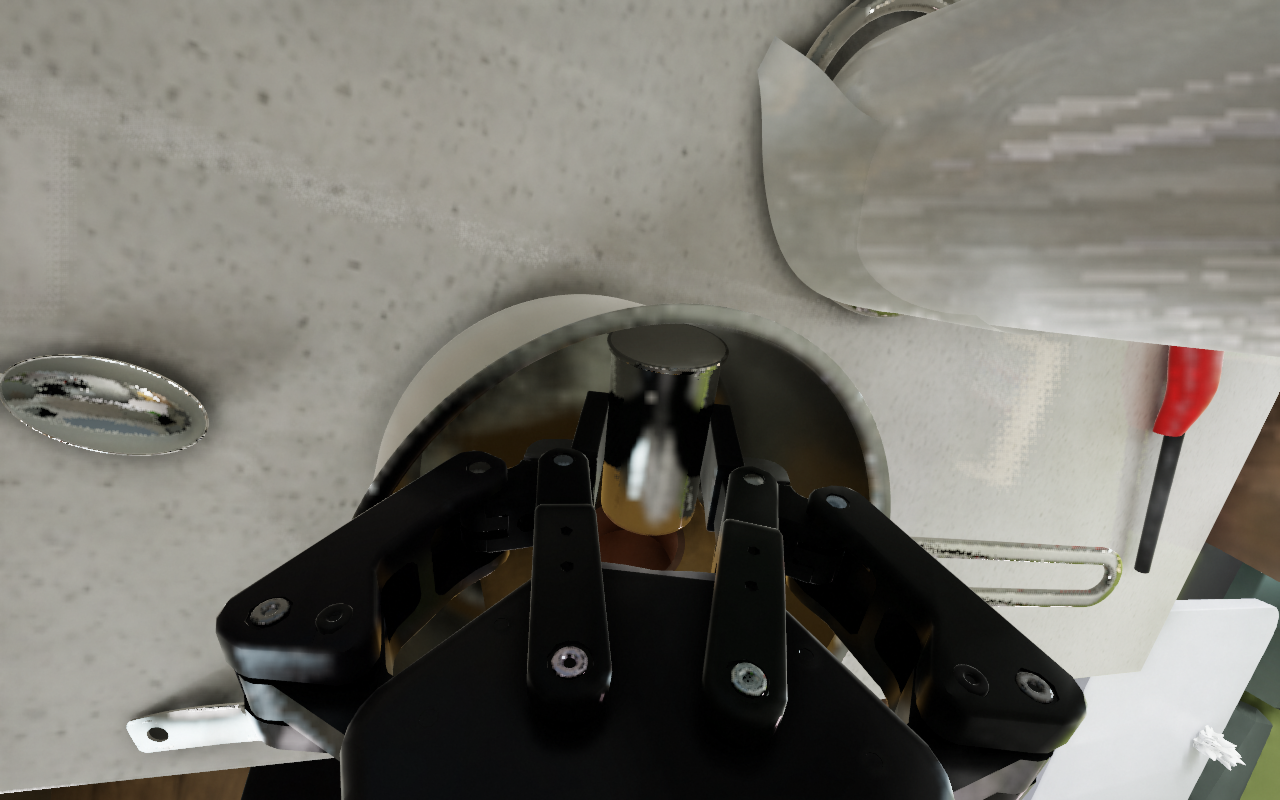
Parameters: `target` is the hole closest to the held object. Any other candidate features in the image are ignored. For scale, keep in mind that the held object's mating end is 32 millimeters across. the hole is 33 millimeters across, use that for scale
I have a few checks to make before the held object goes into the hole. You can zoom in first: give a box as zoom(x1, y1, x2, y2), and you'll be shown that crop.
zoom(480, 280, 820, 620)
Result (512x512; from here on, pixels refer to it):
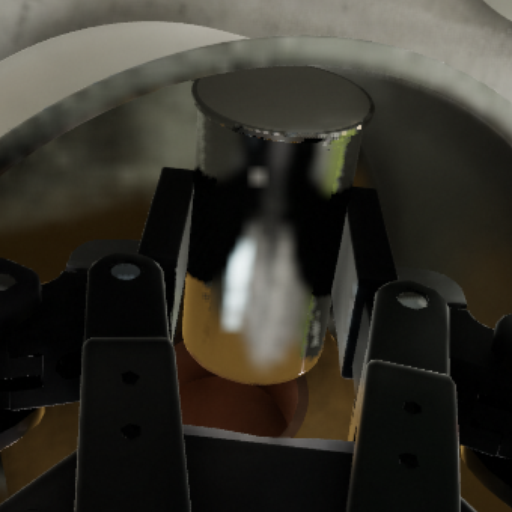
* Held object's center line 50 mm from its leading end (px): (277, 140)
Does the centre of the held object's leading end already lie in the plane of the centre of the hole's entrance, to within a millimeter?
No
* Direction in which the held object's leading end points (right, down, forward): [-0.09, 0.87, 0.49]
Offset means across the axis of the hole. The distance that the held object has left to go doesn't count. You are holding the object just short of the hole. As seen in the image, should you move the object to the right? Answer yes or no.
No
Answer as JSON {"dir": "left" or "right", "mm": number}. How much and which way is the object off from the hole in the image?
{"dir": "right", "mm": 5}
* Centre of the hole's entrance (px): (225, 388)
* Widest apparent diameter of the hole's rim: 146 px
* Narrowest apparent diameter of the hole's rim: 125 px
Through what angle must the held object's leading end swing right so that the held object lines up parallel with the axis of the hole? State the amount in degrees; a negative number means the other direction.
0
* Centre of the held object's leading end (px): (252, 337)
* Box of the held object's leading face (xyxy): [182, 294, 322, 388]
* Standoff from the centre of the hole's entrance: 9 mm
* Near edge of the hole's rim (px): (217, 455)
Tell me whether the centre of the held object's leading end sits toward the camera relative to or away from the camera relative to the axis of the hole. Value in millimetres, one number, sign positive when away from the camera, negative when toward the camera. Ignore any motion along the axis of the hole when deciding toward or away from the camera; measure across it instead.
8
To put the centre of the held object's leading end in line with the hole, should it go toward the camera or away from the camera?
Toward
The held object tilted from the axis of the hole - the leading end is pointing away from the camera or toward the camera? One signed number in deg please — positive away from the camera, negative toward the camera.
-12
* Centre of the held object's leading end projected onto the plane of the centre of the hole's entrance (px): (249, 361)
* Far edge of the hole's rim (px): (232, 330)
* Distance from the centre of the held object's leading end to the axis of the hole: 10 mm
